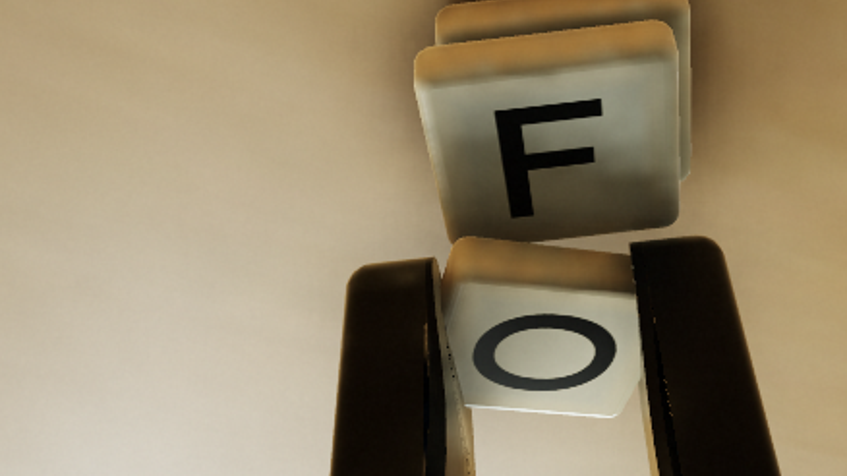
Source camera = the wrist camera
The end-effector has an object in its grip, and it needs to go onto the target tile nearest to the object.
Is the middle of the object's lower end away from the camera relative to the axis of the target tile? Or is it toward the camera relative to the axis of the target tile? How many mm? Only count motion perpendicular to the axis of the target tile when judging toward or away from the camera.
16 mm away

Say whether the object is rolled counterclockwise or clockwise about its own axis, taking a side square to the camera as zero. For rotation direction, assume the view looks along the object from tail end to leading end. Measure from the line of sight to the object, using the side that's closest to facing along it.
clockwise

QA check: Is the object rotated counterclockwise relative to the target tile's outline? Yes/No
No

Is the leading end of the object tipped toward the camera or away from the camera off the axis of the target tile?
toward

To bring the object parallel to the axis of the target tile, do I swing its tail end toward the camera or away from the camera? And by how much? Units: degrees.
3 degrees toward
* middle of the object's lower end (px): (541, 313)
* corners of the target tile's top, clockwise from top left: (409, 77), (681, 45), (683, 231), (449, 259)
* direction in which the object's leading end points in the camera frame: [-0.06, -0.70, 0.72]
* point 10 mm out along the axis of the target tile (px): (568, 261)
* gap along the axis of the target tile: 1 mm
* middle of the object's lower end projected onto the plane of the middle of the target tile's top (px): (540, 304)
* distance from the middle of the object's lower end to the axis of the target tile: 17 mm
